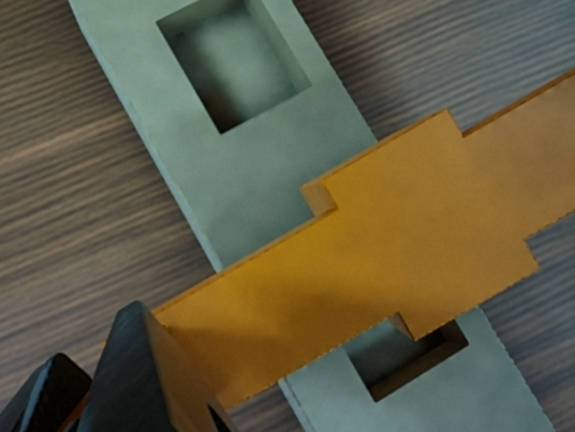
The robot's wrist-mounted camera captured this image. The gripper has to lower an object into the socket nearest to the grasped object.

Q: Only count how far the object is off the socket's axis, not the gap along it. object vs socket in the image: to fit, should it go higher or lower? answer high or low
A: low
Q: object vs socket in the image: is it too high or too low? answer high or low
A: high
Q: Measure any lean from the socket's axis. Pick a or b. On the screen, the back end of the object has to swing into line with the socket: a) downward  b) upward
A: b
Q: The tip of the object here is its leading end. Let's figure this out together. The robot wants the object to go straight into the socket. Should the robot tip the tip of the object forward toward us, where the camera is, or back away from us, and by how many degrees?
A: Forward toward us, 5 degrees.
